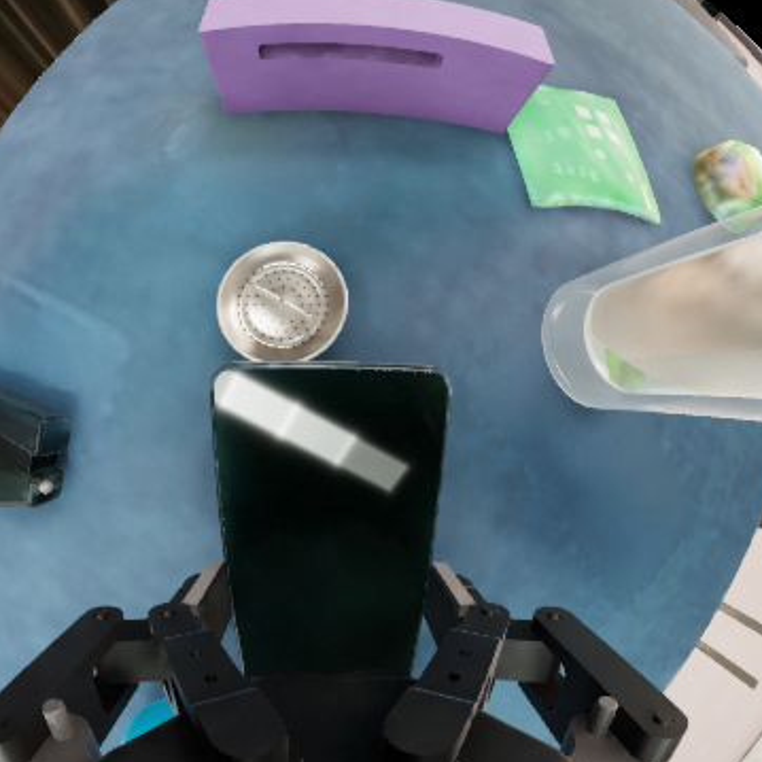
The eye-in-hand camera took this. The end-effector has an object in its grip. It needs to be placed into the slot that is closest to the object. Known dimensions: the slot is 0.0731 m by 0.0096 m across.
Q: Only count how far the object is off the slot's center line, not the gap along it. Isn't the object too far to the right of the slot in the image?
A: No

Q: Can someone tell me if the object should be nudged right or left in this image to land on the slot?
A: It should be nudged right.

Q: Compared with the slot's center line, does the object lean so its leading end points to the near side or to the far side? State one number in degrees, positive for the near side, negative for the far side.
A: 10

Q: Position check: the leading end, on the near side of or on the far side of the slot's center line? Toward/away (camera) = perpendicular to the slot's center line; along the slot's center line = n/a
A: near side

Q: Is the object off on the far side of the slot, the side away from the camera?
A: No

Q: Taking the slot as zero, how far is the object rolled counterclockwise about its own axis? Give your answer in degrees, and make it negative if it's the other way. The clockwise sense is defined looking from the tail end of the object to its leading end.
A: 1

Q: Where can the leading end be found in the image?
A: (330, 361)

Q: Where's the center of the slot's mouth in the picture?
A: (351, 51)

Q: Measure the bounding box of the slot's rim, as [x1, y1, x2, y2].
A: [257, 44, 444, 69]

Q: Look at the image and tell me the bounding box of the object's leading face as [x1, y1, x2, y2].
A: [216, 361, 444, 366]

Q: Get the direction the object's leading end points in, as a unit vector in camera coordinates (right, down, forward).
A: [0.02, -0.95, -0.33]

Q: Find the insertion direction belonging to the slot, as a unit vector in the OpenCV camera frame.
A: [0.02, -0.99, -0.15]

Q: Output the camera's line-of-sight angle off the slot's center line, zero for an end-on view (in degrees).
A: 41

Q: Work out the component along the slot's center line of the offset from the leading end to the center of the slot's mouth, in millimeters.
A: 133.4

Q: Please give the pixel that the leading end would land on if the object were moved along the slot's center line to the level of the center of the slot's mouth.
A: (339, 44)

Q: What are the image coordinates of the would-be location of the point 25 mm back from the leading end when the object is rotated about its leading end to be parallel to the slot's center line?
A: (329, 445)
